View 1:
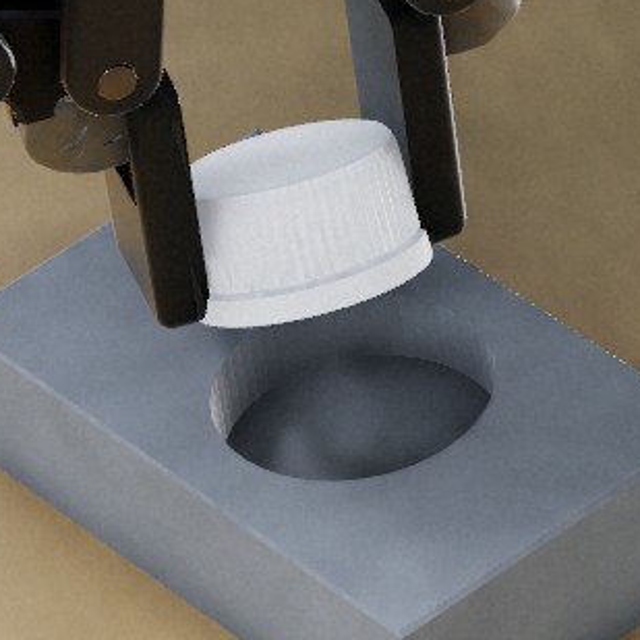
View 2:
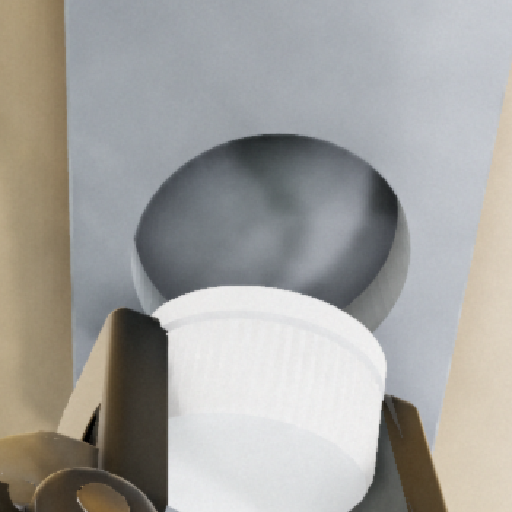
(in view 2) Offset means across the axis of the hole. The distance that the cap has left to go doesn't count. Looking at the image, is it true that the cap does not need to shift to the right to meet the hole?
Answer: No
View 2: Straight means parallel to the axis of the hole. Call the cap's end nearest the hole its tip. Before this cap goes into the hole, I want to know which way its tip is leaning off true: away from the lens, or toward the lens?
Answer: Toward the lens
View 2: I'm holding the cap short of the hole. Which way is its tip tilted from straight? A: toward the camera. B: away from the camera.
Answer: A
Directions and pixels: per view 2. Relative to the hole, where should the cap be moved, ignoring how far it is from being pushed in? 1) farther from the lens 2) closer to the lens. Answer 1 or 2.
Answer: 2
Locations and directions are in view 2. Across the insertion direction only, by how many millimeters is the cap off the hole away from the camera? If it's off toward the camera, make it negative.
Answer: +7 mm
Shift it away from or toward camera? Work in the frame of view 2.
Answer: Toward
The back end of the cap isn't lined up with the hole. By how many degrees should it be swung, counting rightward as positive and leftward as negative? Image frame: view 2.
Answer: +13°
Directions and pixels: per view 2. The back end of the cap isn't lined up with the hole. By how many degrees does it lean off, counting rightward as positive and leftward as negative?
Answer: -13°
